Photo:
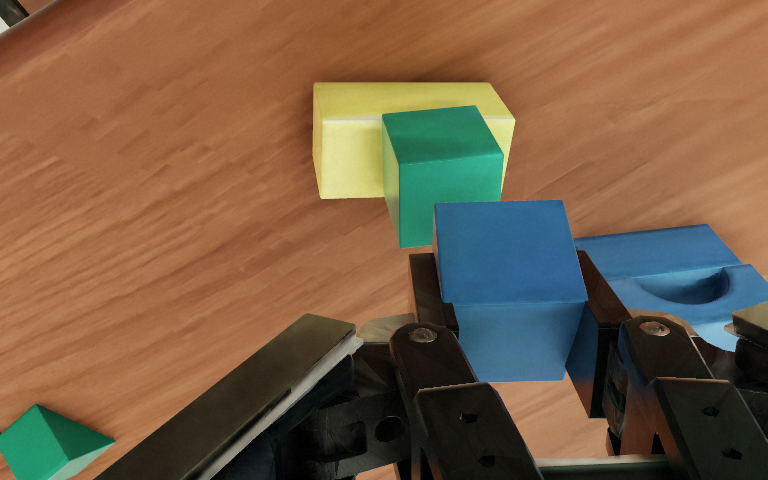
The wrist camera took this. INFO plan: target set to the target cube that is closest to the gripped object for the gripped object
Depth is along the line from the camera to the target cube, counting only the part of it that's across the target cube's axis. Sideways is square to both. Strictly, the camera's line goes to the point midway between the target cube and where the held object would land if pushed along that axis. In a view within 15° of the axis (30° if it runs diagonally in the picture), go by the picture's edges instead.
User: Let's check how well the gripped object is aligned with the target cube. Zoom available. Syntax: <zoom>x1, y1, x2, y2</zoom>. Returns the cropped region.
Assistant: <zoom>200, 40, 640, 480</zoom>
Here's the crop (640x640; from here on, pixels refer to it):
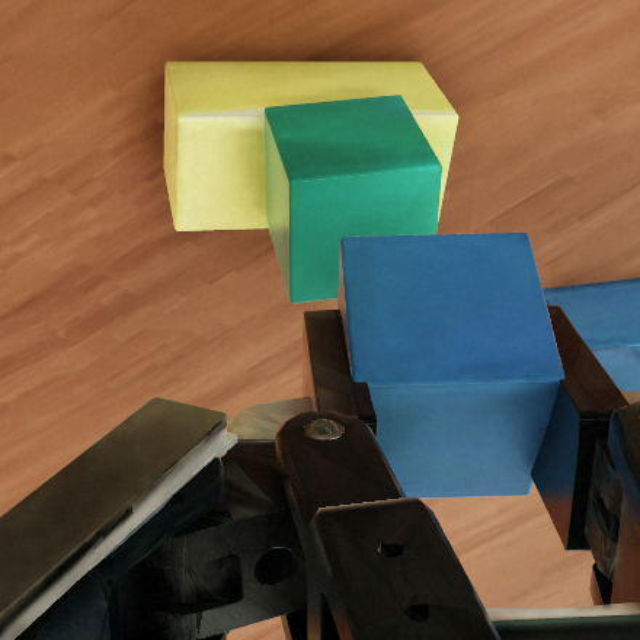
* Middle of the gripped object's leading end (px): x=425, y=297
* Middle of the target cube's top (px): x=364, y=237
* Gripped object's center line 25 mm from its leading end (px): x=445, y=423
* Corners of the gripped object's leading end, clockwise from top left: x=340, y=234, x=529, y=229, x=500, y=352, x=334, y=356
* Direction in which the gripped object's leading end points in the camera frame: [-0.02, -0.74, 0.67]
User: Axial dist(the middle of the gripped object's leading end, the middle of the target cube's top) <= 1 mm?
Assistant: No
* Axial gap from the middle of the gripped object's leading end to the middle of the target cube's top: 31.4 mm
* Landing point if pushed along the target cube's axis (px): x=378, y=197
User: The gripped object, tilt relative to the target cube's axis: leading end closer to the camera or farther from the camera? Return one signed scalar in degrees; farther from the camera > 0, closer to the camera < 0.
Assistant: -7
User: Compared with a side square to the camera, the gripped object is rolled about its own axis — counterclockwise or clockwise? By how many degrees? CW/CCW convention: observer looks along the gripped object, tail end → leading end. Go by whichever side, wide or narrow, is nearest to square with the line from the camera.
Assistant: Clockwise, 11°
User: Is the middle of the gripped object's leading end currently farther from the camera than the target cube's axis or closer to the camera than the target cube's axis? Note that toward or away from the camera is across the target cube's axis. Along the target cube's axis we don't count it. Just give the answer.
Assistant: Closer
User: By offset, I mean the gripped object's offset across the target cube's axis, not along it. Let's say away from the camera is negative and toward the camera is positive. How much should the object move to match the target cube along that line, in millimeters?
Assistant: -7.4 mm
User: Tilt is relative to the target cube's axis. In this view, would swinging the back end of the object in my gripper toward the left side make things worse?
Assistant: Yes
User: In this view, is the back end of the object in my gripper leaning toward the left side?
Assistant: Yes
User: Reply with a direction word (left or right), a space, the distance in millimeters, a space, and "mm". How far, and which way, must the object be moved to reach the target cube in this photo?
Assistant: left 5.4 mm
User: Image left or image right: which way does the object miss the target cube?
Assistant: Image right
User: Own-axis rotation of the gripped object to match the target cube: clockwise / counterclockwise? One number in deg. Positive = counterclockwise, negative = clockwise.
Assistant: -1
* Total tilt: 14°
